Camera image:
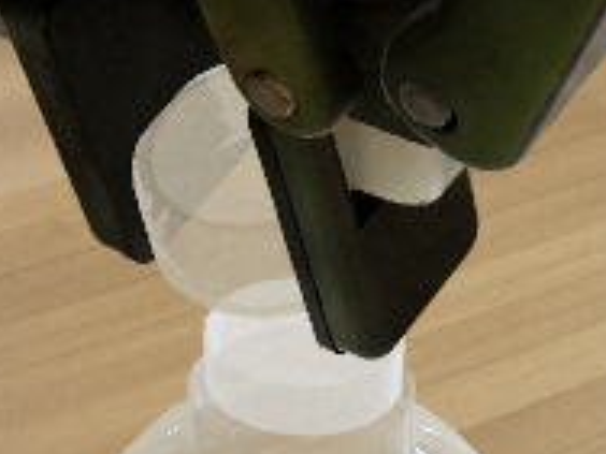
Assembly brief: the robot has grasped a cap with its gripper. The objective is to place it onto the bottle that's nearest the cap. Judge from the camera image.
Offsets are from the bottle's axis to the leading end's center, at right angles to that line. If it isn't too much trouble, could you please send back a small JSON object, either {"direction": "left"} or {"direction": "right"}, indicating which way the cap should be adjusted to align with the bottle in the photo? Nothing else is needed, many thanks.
{"direction": "right"}
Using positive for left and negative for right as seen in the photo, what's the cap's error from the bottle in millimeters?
+2.8 mm
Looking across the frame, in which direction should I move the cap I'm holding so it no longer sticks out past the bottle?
To the right.
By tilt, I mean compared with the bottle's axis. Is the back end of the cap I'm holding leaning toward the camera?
Yes.
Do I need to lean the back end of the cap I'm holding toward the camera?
No.
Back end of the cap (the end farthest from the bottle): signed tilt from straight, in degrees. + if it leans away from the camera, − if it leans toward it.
-18.1°
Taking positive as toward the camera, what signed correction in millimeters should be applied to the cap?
+2.3 mm
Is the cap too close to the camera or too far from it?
Too far
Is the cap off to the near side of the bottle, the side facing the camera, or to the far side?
far
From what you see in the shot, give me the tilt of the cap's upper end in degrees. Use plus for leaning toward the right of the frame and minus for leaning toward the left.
-12.0°
